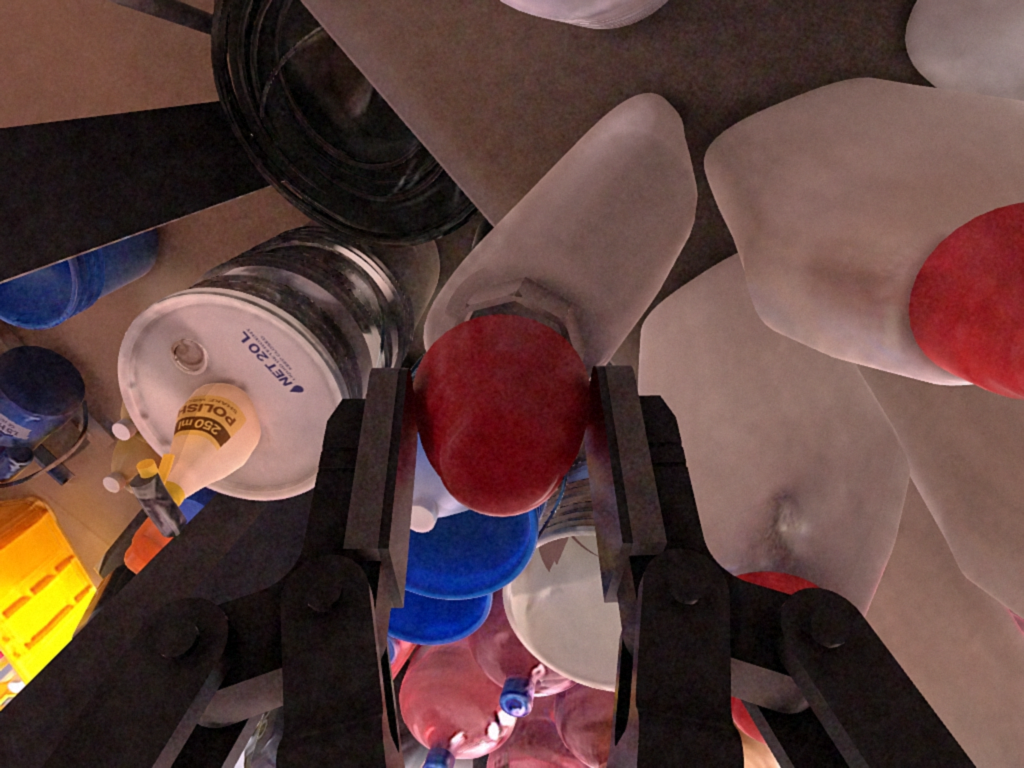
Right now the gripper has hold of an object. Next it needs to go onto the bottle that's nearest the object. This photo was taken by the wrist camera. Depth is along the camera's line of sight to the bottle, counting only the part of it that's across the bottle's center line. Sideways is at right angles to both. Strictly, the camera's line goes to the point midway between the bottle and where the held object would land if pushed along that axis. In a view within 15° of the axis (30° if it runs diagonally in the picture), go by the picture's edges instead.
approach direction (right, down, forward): [0.19, -0.43, 0.88]

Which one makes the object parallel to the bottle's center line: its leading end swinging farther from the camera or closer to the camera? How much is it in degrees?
closer, 9°

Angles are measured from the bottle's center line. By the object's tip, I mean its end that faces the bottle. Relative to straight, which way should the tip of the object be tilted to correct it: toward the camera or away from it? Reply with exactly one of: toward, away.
toward

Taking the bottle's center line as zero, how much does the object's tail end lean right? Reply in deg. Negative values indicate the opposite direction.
9

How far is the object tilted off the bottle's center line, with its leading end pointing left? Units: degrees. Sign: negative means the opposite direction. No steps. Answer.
9
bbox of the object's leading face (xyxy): [412, 313, 590, 478]
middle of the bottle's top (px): (509, 360)
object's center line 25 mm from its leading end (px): (501, 457)
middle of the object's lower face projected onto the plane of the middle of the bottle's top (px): (509, 381)
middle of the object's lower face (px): (501, 399)
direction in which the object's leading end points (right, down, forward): [-0.01, -0.36, 0.93]

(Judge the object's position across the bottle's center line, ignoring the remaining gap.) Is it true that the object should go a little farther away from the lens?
No

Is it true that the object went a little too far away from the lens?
Yes
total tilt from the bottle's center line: 13°
